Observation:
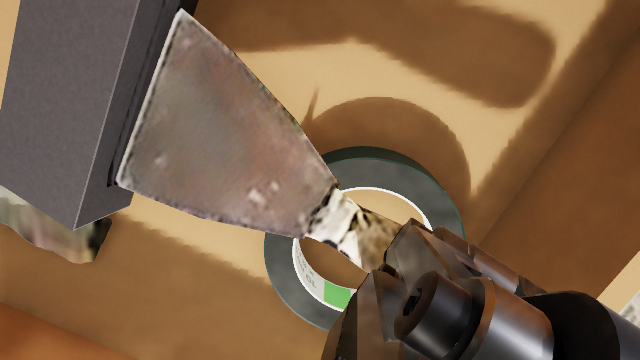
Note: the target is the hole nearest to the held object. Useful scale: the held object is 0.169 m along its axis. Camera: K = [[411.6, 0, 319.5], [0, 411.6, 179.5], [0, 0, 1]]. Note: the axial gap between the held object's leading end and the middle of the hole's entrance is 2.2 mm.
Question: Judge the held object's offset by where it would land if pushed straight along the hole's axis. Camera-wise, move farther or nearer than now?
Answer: Nearer
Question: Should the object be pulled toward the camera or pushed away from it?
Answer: pulled
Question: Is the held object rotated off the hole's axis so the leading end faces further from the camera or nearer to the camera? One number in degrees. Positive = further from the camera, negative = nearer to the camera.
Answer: -5
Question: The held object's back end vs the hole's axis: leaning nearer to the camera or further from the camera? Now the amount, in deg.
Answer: further, 5°
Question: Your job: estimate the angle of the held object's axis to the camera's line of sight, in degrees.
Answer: 63°
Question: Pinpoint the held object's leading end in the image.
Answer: (142, 101)
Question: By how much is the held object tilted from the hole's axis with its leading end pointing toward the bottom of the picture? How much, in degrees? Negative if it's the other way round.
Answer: 0
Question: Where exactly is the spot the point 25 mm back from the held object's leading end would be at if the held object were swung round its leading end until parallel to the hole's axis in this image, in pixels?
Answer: (198, 134)
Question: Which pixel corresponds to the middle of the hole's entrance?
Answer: (134, 99)
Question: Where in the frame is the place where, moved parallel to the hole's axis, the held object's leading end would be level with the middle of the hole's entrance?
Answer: (138, 99)
